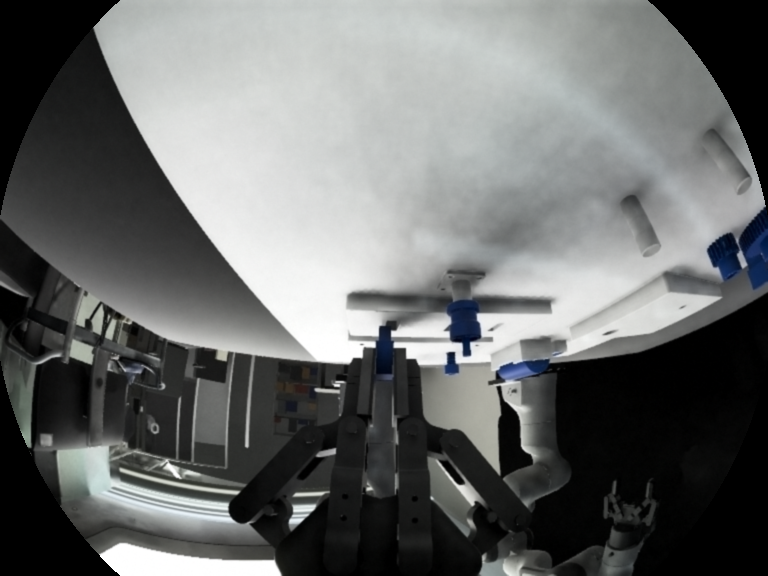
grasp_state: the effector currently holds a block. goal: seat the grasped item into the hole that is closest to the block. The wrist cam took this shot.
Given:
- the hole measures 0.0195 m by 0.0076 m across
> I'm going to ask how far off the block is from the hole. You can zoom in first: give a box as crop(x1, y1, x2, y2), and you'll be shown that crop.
crop(350, 290, 450, 390)
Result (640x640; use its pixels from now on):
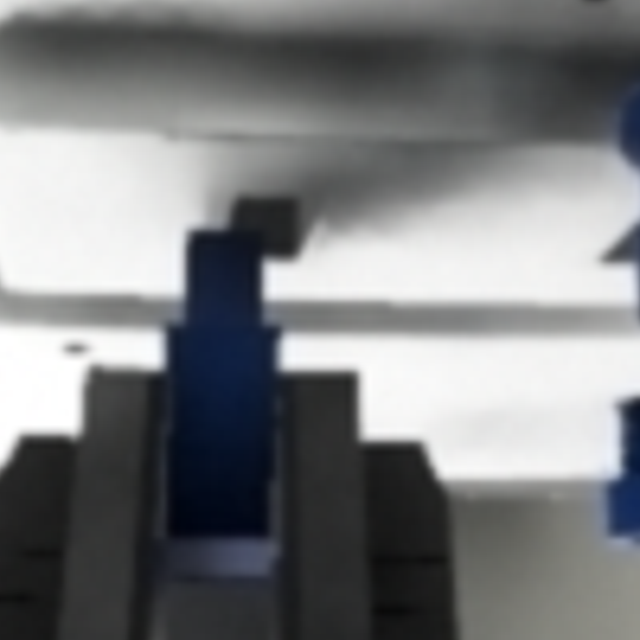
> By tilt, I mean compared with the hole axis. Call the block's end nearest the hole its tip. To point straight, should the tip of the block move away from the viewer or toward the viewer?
toward
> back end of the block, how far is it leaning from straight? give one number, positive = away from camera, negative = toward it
-13.8°
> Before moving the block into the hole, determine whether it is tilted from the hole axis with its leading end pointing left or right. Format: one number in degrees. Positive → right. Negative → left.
+0.7
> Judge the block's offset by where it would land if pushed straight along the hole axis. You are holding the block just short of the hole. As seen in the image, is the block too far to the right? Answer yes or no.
No
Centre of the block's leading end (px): (226, 280)
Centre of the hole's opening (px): (270, 231)
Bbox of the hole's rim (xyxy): [218, 196, 328, 261]
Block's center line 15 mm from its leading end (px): (221, 436)
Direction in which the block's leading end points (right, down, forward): [0.03, -0.78, 0.62]
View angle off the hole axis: 73.6°
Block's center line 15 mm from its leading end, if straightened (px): (224, 448)
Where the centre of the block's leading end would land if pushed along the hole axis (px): (226, 238)
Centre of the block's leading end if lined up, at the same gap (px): (270, 274)
